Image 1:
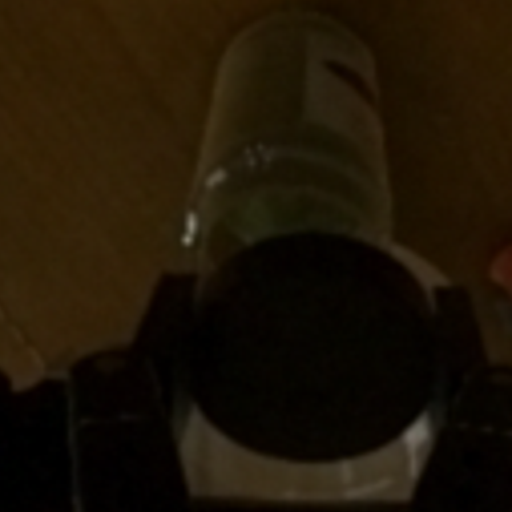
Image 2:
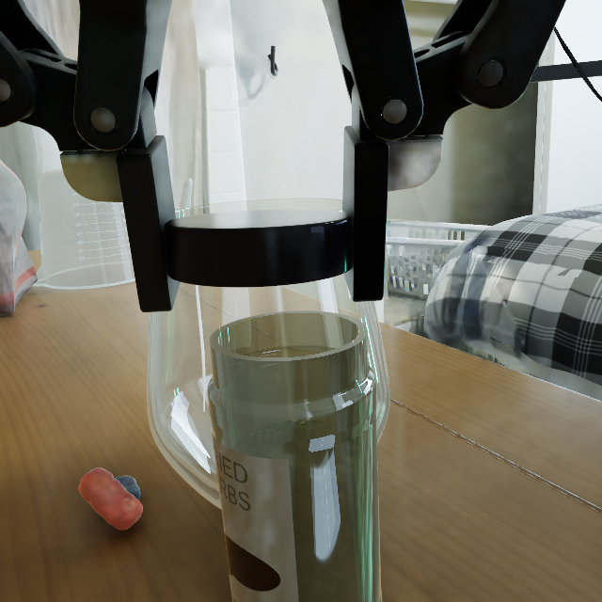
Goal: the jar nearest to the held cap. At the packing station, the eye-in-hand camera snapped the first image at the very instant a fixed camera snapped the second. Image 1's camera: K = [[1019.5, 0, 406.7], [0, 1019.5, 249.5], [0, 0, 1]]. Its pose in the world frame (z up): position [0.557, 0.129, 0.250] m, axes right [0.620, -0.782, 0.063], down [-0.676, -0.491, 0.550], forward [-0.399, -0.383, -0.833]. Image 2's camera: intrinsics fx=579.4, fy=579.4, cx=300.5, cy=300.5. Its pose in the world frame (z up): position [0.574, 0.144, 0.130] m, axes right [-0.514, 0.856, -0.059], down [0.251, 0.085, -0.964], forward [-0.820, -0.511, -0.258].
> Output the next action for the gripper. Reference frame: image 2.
Move the held cap 5.4 mm to the right and 2.2 mm toward the viewer. Then guide it straight on.
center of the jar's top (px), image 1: (287, 270)
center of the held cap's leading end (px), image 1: (314, 331)
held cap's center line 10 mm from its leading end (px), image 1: (312, 368)
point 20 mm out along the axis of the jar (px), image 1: (283, 335)
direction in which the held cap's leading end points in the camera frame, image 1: [-0.04, -0.57, 0.82]
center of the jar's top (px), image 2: (288, 332)
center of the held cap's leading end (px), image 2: (261, 267)
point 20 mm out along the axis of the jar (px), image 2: (283, 251)
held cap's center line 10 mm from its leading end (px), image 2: (259, 226)
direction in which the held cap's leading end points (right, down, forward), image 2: [0.03, 0.97, 0.24]
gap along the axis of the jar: 16.1 mm
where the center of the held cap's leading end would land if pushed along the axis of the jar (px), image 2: (266, 331)
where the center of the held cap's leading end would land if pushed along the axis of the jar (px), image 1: (315, 280)
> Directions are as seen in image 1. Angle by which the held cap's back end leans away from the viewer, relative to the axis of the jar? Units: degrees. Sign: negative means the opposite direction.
1
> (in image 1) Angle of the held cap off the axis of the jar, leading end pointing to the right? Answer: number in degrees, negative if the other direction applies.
1
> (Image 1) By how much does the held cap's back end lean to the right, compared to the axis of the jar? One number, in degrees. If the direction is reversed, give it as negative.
-1
